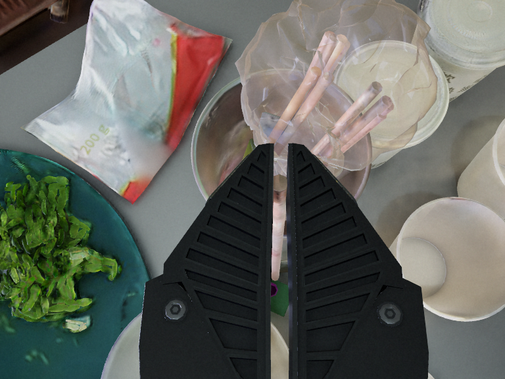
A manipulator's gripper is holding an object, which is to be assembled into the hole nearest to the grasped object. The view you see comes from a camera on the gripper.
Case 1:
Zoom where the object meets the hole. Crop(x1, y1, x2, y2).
crop(230, 240, 330, 340)
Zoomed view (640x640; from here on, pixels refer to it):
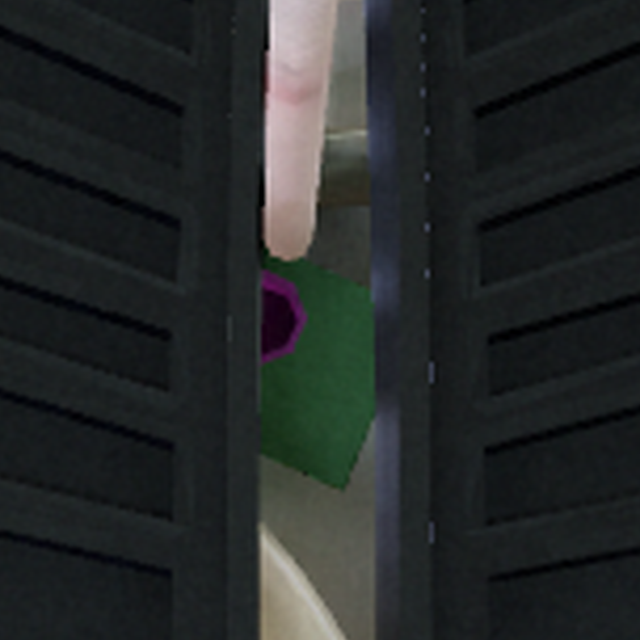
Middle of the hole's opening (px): [259, 316]
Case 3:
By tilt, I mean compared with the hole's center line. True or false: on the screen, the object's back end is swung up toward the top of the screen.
True
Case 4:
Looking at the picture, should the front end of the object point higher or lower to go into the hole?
higher
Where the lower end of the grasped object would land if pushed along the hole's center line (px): [288, 240]
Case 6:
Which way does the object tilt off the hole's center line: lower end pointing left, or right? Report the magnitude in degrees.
1° left
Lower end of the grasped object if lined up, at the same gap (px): [258, 314]
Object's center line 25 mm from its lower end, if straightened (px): [287, 222]
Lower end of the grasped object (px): [287, 237]
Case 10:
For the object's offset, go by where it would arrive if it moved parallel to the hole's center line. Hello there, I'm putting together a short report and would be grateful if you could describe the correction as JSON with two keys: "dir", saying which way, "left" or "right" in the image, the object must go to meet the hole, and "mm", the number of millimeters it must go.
{"dir": "left", "mm": 3}
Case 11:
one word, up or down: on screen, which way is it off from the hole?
up
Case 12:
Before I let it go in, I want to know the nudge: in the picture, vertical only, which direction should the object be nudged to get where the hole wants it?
Down
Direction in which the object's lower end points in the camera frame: [0.04, 0.31, 0.95]
